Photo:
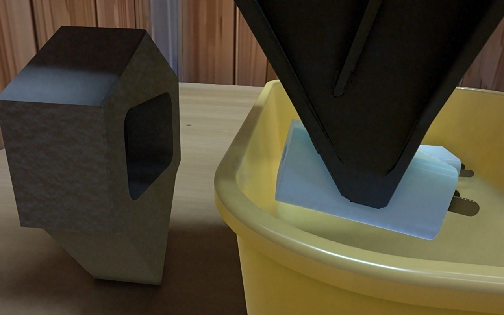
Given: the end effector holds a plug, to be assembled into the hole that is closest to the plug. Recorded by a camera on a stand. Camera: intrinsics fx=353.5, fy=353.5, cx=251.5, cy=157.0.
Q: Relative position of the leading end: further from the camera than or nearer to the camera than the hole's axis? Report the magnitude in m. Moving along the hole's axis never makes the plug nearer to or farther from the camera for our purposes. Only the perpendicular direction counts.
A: Further, 0.0018 m

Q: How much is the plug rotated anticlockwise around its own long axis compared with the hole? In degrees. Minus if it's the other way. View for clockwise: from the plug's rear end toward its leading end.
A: -7

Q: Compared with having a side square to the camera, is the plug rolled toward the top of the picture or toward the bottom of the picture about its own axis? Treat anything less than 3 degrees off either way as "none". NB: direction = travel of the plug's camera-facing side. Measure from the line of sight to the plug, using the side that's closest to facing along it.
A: Down

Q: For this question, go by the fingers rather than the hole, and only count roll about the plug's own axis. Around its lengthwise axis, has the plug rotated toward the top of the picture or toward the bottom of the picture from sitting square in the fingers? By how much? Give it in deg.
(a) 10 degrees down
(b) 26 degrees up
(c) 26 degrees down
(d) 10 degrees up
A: d

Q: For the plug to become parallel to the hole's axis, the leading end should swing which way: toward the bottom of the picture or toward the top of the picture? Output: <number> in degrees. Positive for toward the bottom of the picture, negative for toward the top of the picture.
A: 10

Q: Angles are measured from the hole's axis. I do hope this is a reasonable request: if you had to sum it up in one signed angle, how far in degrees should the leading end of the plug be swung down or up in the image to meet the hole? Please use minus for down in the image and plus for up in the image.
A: -10°

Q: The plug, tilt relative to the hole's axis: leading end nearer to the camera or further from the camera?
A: Nearer

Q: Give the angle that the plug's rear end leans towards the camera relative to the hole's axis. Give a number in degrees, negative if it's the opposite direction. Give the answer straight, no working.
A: -2

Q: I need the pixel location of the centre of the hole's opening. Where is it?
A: (153,141)

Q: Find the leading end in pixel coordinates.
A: (284,155)

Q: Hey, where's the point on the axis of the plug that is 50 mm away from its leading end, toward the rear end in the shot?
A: (431,192)

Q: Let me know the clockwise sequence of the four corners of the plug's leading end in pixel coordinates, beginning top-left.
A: (291,117), (293,129), (273,204), (276,174)

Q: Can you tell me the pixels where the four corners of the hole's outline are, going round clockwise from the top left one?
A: (122,111), (171,89), (173,160), (130,206)

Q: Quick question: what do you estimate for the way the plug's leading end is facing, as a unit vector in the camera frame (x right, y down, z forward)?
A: [-0.97, -0.24, 0.04]

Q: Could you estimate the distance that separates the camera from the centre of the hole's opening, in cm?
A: 12.5 cm

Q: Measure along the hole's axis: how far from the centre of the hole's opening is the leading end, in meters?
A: 0.0447 m

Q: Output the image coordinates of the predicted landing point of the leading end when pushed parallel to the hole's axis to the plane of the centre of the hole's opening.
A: (154,146)

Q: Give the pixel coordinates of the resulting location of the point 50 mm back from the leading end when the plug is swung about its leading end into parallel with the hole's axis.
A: (438,166)
